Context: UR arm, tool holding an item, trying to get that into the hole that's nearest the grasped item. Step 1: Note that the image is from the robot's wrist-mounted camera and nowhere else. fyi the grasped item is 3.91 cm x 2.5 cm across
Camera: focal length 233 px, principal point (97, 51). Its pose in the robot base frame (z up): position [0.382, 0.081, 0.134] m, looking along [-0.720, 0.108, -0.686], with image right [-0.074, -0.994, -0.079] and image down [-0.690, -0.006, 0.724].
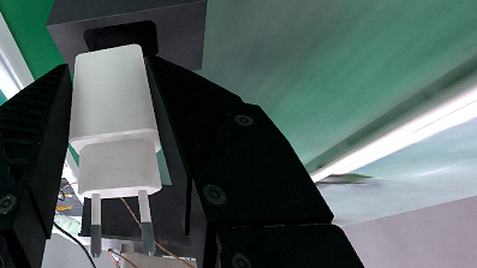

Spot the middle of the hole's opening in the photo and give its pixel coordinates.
(121, 43)

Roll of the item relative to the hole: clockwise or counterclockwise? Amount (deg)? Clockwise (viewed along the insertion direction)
0°

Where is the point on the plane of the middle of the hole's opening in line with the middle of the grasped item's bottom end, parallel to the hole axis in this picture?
(111, 46)

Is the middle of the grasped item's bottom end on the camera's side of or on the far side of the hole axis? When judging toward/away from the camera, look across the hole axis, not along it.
Far side

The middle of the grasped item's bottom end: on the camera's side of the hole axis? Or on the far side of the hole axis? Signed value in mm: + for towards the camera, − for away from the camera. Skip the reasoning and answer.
-3

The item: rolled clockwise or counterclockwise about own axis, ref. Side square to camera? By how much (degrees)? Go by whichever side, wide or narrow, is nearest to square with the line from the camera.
Counterclockwise, 10°

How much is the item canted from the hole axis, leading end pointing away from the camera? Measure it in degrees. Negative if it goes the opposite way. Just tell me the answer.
1

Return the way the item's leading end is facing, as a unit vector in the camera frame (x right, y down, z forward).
[-0.01, -0.71, 0.71]

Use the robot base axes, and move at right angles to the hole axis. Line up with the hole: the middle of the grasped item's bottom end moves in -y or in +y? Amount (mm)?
-y, 6 mm

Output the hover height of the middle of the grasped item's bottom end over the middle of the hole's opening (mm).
13 mm

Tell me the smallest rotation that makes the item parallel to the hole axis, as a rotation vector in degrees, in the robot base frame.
[-5, -1, 0]

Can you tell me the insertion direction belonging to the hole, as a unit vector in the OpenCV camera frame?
[0.08, -0.72, 0.69]

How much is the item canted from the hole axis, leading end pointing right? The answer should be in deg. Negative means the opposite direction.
-5

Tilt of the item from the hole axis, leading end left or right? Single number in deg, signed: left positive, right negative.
5

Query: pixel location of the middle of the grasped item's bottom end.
(110, 61)

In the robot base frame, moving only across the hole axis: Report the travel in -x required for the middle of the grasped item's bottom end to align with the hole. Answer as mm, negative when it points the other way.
-3

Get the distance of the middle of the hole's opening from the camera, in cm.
14.9 cm

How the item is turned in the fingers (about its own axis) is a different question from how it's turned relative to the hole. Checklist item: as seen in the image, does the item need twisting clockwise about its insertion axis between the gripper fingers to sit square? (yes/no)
Yes

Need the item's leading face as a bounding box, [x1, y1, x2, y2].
[73, 41, 145, 79]
